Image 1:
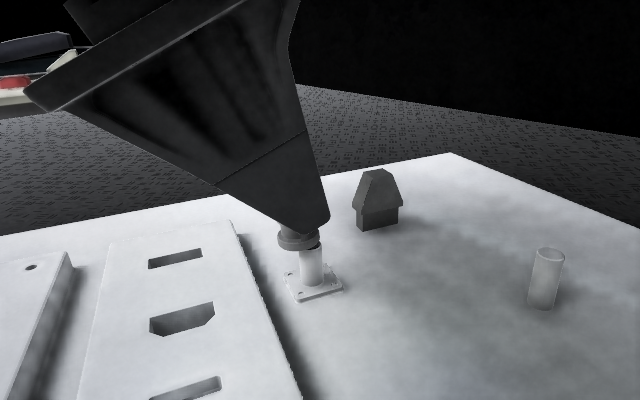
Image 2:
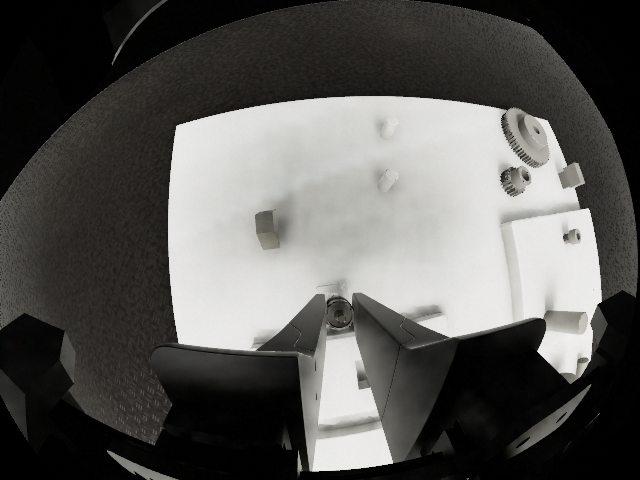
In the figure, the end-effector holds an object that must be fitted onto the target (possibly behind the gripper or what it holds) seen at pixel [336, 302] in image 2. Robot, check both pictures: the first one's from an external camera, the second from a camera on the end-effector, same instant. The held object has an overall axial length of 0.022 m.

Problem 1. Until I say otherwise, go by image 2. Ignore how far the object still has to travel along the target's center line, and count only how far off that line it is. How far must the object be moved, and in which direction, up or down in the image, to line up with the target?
3.6 mm up
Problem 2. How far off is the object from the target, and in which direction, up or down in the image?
3.6 mm down
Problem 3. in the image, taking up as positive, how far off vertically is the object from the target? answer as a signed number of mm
-3.6 mm
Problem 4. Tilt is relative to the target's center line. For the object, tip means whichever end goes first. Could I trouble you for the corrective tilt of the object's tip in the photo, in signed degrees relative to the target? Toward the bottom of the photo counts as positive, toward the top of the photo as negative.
+3°
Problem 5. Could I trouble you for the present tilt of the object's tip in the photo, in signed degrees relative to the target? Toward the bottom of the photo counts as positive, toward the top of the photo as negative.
-3°
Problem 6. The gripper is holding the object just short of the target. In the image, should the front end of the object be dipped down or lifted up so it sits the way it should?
down
